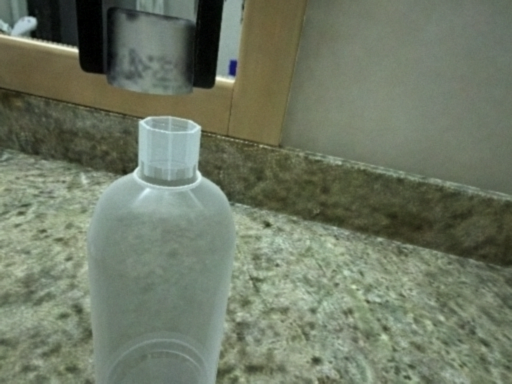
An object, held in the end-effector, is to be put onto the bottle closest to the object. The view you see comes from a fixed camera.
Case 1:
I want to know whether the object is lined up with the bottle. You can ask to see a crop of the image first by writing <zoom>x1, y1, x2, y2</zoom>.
<zoom>40, 0, 220, 180</zoom>
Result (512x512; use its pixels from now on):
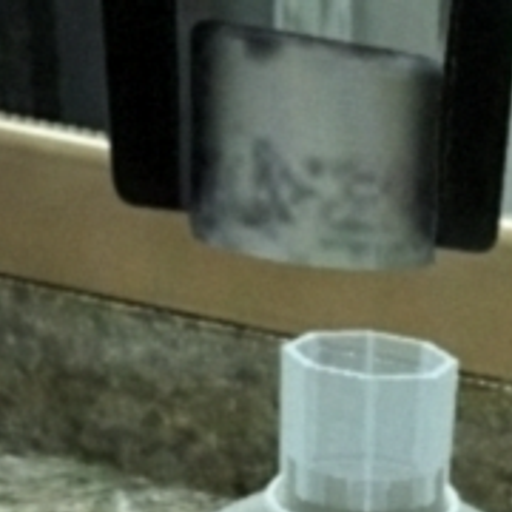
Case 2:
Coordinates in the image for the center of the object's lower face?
(317, 243)
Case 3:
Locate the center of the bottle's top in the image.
(372, 352)
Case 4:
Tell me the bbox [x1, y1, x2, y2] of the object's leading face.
[189, 219, 437, 270]
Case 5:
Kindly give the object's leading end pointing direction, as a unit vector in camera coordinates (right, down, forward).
[-0.16, 0.90, 0.41]
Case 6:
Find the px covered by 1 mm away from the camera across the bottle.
2.1
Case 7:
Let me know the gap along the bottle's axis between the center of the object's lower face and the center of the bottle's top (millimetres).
15 mm
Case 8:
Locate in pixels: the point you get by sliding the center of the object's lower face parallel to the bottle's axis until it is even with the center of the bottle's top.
(314, 363)
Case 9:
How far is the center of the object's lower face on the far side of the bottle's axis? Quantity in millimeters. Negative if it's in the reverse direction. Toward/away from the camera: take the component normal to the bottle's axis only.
-7
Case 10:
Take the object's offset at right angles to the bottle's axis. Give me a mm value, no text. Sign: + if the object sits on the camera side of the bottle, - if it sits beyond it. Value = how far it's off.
7
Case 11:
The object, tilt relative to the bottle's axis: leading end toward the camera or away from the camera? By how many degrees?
Toward, 1°
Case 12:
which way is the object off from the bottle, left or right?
left
